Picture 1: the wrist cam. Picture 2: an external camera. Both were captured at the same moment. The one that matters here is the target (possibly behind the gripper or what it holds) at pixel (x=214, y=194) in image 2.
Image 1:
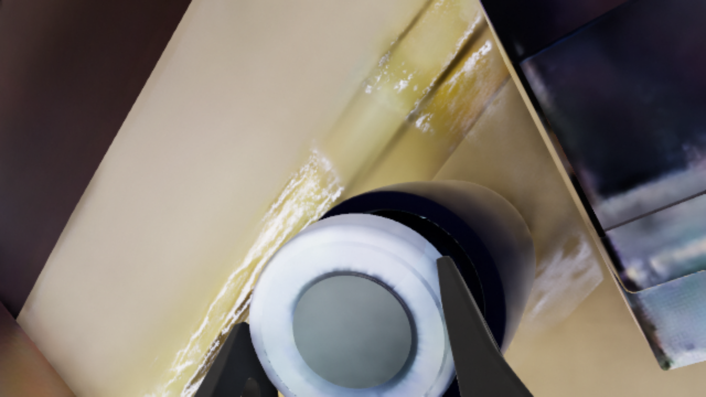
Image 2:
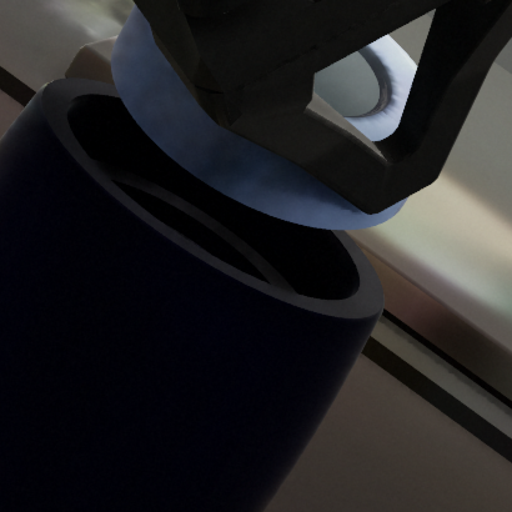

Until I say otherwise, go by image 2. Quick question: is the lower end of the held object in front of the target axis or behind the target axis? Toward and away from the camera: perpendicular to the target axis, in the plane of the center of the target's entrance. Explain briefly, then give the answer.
Image 2: leading end at [261, 118], target at [214, 194]
Image 1: leading end at [360, 311], target at [387, 304]
Let g be the gap along the axis, d the offset away from image 2's camera, and s the offset to the right in image 2
s ≈ -0.3 mm
In image 2 it looks 16.1 mm out along the axis: 0.96 g + 0.29 d = 16.1
In image 1 it looks -2.8 mm across the axis (down is positive): -0.91 d - 0.41 s = -2.8
Solving: g = 15.8 mm, d = 3.2 mm
Final answer: behind

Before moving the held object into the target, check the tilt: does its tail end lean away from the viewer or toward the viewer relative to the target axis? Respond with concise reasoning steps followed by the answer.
Leading end at [261, 118]
10 mm back along its center line: [286, 75]
If it were straight, that would be at [291, 73]
The difference has a component of 3.2 px toward the viewer
At about 1.33 px/mm, that's 3.2 / 1.33 = 2.4 mm
Its tail end leans asin(2.4 / 10) = 14° that way, so its leading end points away from the viewer
Final answer: toward

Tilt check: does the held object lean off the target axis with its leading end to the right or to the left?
right
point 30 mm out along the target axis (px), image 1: [351, 329]
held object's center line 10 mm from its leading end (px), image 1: [353, 326]
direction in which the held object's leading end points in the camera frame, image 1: [0.21, -0.19, 0.96]
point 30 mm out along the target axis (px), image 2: [303, 58]
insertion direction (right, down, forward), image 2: [-0.51, 0.78, 0.37]
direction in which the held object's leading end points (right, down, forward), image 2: [-0.40, 0.71, 0.58]
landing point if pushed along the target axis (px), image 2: [215, 189]
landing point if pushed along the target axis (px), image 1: [378, 299]

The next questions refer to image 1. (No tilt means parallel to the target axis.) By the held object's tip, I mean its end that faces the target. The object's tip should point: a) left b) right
b

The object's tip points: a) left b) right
a
